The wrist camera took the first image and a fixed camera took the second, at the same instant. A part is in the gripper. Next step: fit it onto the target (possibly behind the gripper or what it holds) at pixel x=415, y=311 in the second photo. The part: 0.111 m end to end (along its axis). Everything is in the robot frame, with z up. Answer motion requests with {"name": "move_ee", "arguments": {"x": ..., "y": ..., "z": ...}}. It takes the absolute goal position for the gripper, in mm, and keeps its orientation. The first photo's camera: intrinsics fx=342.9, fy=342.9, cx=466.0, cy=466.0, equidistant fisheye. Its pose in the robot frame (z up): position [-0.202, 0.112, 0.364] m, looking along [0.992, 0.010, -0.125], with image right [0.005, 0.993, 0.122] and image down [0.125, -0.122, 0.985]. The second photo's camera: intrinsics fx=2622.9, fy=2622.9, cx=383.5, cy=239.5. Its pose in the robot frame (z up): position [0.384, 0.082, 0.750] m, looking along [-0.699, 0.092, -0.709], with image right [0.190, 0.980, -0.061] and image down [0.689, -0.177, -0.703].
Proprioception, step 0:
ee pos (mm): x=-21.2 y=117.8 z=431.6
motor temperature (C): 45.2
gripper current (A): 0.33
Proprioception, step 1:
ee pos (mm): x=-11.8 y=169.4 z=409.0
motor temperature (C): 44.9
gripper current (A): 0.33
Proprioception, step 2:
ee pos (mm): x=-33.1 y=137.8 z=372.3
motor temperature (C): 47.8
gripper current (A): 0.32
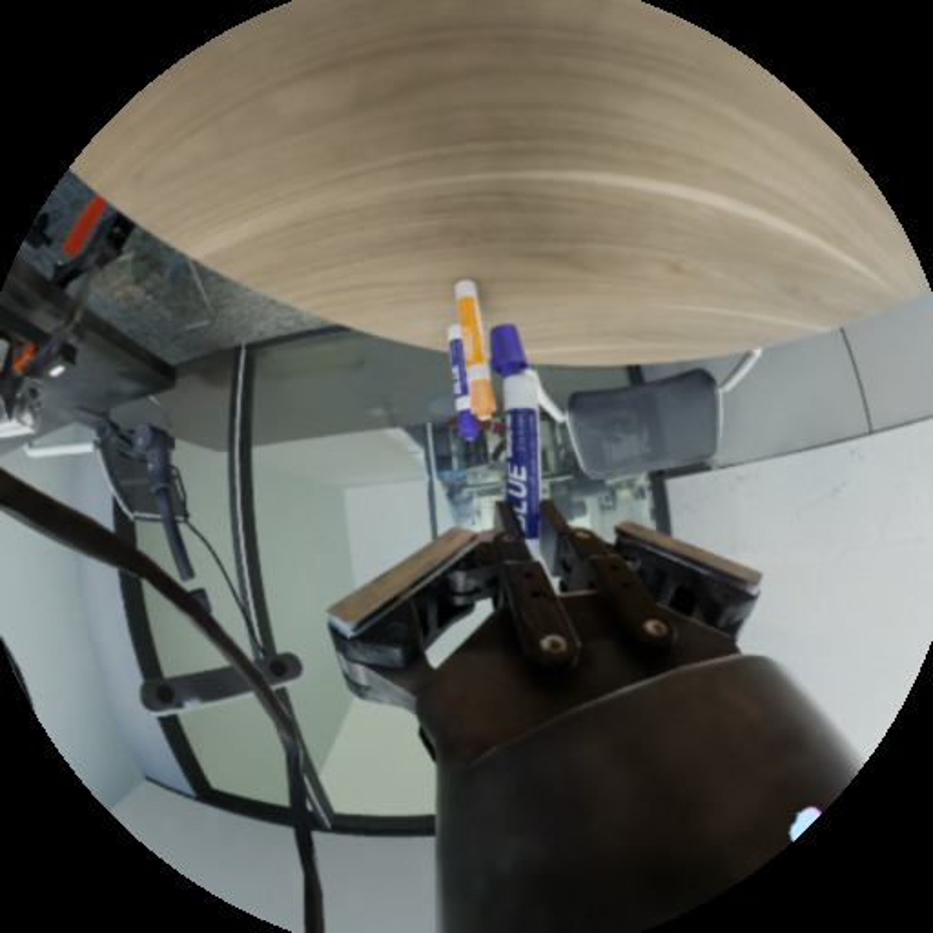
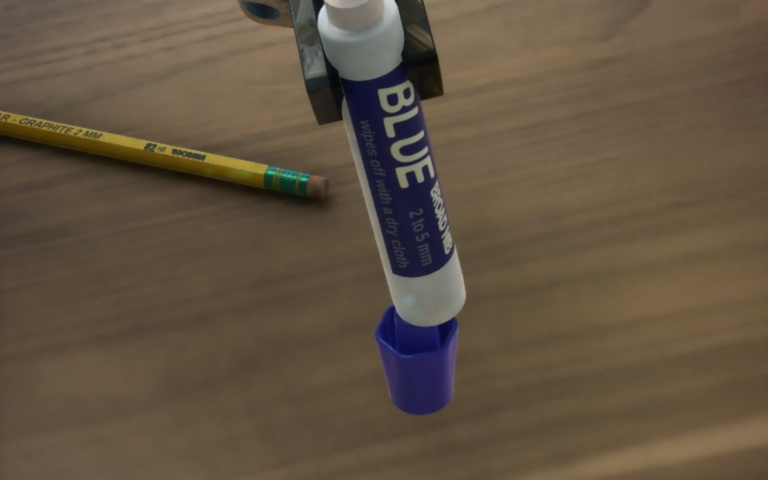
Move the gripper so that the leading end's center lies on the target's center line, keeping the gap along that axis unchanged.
{"name": "move_ee", "arguments": {"x": -32.4, "y": 133.8, "z": 372.3}}

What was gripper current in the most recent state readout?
0.32 A

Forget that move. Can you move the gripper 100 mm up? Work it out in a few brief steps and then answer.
Now at x=-33.1 y=137.8 z=372.3
Move by x=0.0 y=0.0 z=100.0
x: -33.1 + 0.0 = -33.1
y: 137.8 + 0.0 = 137.8
z: 372.3 + 100.0 = 472.3
Answer: {"name": "move_ee", "arguments": {"x": -33.1, "y": 137.8, "z": 472.3}}

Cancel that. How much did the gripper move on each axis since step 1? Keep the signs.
x=-21.3 y=-31.6 z=-36.7
